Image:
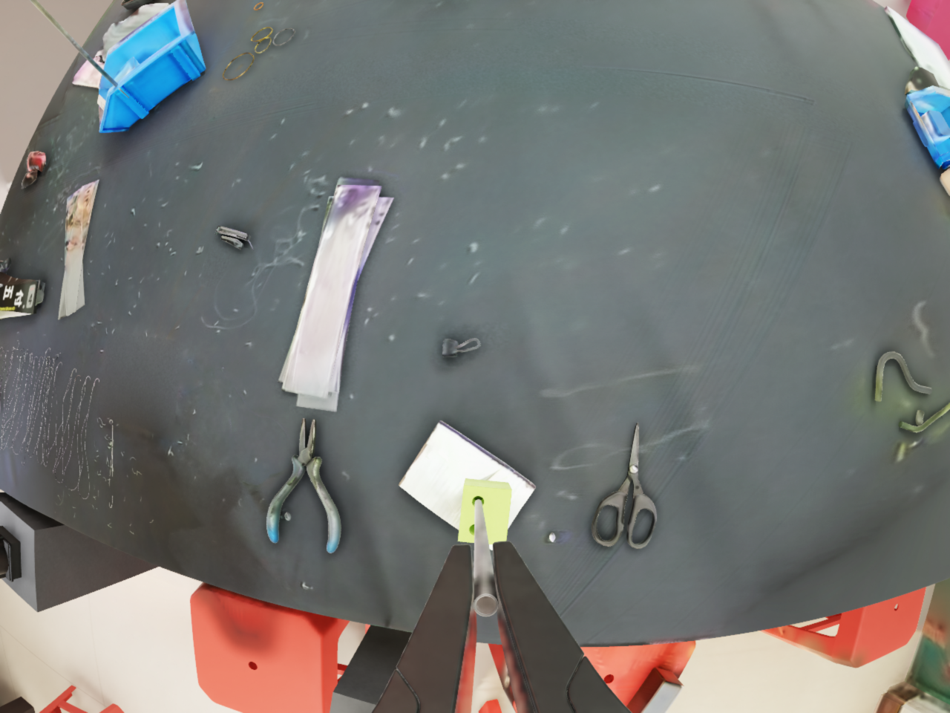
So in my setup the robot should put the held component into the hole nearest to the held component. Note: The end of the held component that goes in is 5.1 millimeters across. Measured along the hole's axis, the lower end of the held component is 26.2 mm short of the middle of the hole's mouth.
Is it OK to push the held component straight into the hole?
No. Swing the held component's rear end 4.8° down in the image, pivoting on its leading end. Shift the held component 0.0039 m down in the image. Then guide it straight in.

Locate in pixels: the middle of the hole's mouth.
(478, 501)

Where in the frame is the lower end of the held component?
(478, 502)

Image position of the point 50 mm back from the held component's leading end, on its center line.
(478, 510)

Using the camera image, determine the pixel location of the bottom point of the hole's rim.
(478, 507)

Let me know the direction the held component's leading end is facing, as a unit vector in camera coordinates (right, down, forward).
[0.00, 0.23, 0.97]

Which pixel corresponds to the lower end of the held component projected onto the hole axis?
(478, 508)

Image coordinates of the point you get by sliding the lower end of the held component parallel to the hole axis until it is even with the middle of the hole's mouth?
(478, 496)
